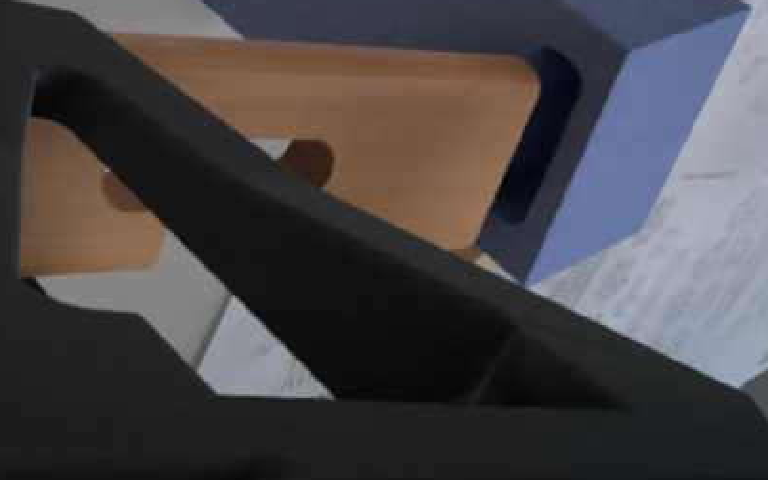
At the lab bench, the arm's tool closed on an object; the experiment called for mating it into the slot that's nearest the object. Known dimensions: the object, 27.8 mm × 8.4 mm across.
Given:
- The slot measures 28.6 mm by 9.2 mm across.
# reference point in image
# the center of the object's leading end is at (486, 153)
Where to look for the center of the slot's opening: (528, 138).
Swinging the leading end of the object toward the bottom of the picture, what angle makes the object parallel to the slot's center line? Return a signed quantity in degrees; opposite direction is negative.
-14

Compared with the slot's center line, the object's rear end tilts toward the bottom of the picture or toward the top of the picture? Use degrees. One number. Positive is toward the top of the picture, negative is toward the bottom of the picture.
14

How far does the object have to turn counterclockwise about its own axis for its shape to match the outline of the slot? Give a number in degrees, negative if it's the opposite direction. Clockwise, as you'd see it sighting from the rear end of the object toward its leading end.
-6
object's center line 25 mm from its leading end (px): (346, 154)
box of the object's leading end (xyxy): [436, 57, 539, 246]
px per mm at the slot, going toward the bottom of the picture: 7.2
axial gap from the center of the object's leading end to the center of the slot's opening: 8.9 mm
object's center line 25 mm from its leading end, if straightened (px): (352, 206)
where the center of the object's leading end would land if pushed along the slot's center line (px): (528, 136)
